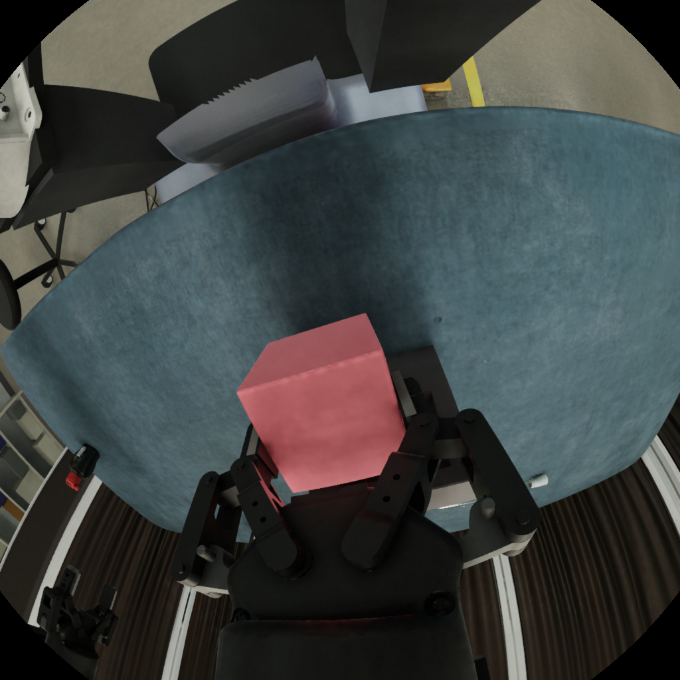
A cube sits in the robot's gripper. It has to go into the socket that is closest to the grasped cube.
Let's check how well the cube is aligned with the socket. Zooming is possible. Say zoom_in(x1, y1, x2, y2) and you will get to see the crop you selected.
zoom_in(210, 280, 490, 560)
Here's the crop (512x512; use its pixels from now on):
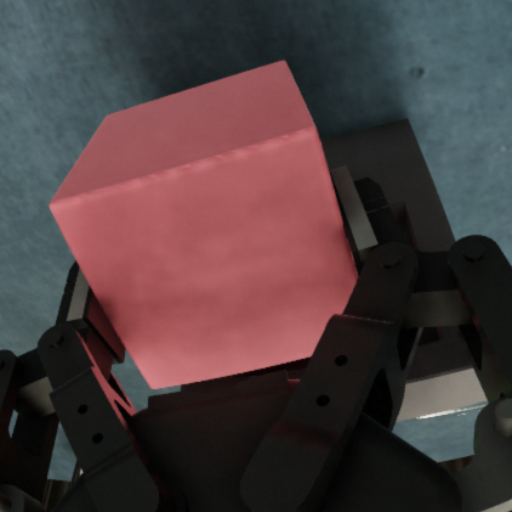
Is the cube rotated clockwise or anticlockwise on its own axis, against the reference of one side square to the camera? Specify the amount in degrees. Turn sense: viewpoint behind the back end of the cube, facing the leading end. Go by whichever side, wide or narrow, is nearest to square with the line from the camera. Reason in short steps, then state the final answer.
Across its leading end, its midline runs from (163, 321) to (352, 274)
Square to the camera, that would run from (162, 334) to (346, 263)
So it's rolled about 12° clockwise
Answer: clockwise, 12°
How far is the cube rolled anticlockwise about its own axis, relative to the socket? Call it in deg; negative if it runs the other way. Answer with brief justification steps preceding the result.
Across its leading end, its midline runs from (163, 321) to (352, 274)
Matched to the socket, that would run from (164, 315) to (353, 281)
So it's rolled about 6° anticlockwise
Answer: 6
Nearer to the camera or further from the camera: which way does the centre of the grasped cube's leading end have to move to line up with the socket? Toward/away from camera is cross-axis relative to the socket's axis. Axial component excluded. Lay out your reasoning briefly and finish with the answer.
Leading end at (255, 300), socket at (328, 282)
Gap along the axis ≈ 9.4 mm
Pushed straight in, it lands at (262, 315)
Its miss has a component of 6.4 px nearer to the camera
Scale that way ≈ 2.08 px/mm
Offset = 6.4 / 2.08 = 3.1 mm
Answer: further
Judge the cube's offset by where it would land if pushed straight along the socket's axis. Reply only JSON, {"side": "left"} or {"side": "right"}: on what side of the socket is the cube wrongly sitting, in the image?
{"side": "left"}
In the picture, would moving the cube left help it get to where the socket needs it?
No
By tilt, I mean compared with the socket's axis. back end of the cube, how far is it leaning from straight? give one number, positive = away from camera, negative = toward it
+12°
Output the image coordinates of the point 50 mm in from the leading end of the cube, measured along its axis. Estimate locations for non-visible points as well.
(208, 180)
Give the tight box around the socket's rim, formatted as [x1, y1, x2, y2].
[232, 199, 443, 378]
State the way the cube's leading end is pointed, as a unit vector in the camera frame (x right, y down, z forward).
[0.30, 0.90, 0.30]
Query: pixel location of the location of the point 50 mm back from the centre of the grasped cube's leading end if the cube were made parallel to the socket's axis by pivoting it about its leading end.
(207, 199)
